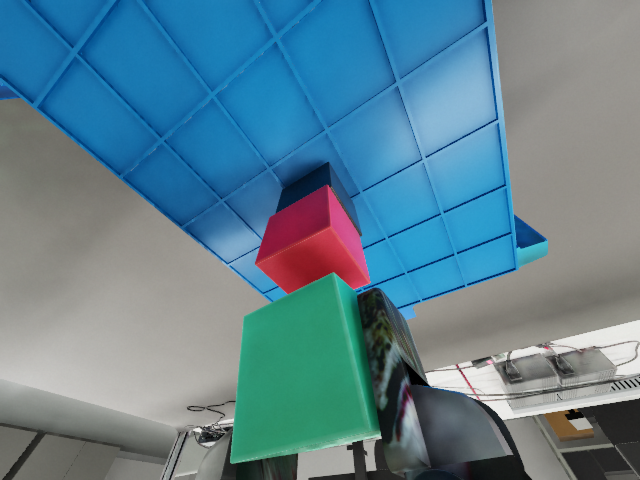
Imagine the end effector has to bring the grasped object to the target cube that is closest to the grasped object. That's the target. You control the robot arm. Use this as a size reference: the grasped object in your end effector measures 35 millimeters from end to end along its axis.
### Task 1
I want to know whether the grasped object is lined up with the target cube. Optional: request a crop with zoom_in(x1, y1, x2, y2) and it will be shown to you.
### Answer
zoom_in(130, 130, 480, 480)
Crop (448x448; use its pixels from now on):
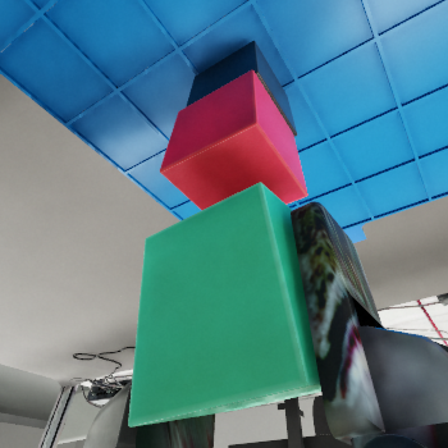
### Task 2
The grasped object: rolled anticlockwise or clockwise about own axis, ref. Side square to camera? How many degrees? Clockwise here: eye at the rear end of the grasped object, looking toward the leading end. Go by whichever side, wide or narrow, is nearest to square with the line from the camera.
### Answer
anticlockwise, 30°
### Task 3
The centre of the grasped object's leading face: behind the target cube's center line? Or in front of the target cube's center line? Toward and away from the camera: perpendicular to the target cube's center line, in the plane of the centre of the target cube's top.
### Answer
behind
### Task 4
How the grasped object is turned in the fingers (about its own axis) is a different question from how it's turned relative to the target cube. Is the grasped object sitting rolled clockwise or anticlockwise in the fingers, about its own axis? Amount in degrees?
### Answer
clockwise, 1°
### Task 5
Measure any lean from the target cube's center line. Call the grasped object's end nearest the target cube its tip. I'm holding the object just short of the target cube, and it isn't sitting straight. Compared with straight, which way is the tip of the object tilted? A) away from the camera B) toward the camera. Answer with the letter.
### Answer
B
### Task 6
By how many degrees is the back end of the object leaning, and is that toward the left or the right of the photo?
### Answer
8°, toward the right.
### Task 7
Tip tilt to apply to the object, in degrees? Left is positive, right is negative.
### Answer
-8°
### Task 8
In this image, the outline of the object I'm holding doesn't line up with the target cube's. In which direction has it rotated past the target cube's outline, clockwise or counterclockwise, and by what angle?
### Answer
Counterclockwise, 2°.
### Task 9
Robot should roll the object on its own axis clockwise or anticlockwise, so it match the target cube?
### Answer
clockwise
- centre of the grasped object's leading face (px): (237, 234)
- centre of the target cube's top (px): (236, 184)
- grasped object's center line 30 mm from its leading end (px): (257, 370)
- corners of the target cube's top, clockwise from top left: (157, 171), (257, 121), (309, 196), (221, 230)
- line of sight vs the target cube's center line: 46°
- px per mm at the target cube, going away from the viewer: 2.2
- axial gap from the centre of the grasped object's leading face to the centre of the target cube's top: 16.9 mm
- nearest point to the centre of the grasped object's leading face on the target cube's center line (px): (235, 229)
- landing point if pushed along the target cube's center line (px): (238, 189)
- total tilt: 12°
